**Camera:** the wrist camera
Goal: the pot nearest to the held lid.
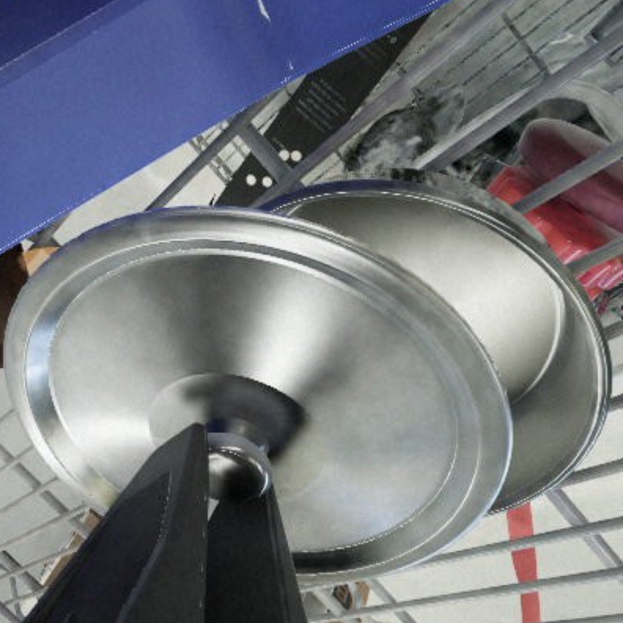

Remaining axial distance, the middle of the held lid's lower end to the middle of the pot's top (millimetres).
34.6 mm
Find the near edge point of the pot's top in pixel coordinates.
(464, 201)
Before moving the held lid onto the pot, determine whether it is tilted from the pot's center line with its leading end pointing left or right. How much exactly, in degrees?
left, 10°
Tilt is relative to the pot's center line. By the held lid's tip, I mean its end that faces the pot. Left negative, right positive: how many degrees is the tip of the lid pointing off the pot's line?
-10°
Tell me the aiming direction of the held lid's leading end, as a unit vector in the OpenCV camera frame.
[0.24, -0.58, 0.78]
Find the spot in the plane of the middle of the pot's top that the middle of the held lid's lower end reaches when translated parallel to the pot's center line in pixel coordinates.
(292, 332)
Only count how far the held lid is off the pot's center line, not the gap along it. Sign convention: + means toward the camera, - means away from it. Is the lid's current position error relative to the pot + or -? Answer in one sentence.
The error is +.
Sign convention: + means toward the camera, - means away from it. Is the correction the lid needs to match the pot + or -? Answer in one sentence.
The correction is -.
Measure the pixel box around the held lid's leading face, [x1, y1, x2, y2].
[44, 238, 464, 552]
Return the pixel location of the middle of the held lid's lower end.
(239, 425)
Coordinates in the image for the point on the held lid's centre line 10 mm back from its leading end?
(227, 463)
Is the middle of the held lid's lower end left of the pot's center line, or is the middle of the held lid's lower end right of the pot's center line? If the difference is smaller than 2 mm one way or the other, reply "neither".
left
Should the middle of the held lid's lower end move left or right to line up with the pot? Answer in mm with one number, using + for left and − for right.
-21.3
